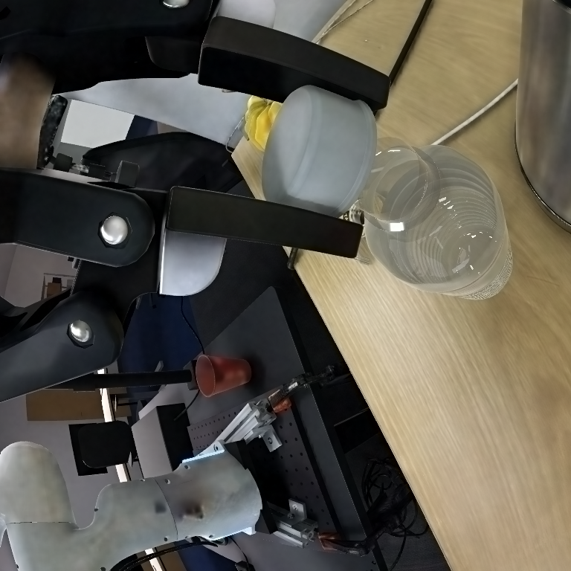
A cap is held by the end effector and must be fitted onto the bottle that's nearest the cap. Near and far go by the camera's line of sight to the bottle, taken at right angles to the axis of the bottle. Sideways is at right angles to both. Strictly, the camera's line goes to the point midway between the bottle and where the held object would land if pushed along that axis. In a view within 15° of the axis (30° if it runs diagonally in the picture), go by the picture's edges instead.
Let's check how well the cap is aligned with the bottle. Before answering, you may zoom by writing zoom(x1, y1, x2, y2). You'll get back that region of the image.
zoom(160, 60, 450, 350)
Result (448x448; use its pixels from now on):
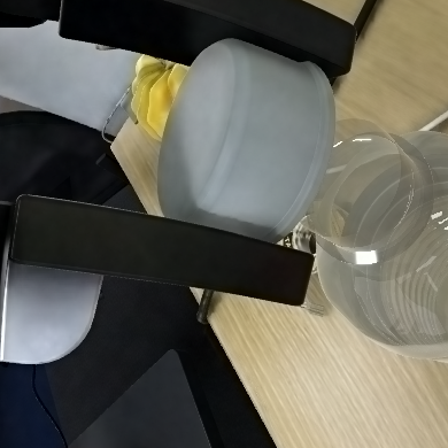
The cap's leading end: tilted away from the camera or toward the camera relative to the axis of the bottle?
toward
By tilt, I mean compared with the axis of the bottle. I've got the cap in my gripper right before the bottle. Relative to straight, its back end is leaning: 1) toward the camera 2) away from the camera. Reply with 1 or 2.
2
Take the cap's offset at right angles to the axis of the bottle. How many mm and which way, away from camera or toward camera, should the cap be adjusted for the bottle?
6.3 mm away from the camera.
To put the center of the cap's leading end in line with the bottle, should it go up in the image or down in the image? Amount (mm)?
up, 3.7 mm
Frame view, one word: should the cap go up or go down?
up
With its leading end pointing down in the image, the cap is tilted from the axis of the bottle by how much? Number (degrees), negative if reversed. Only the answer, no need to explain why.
-13
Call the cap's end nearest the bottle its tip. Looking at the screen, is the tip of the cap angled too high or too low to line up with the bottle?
Too high
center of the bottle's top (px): (357, 189)
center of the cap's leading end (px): (269, 152)
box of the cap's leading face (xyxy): [221, 59, 337, 250]
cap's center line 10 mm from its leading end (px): (205, 133)
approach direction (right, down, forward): [0.73, 0.07, 0.68]
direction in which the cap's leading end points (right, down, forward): [0.91, 0.07, 0.41]
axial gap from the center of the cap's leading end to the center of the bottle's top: 32.4 mm
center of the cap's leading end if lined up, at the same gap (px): (258, 116)
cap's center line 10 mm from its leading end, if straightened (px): (220, 123)
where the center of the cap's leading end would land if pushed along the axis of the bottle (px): (367, 219)
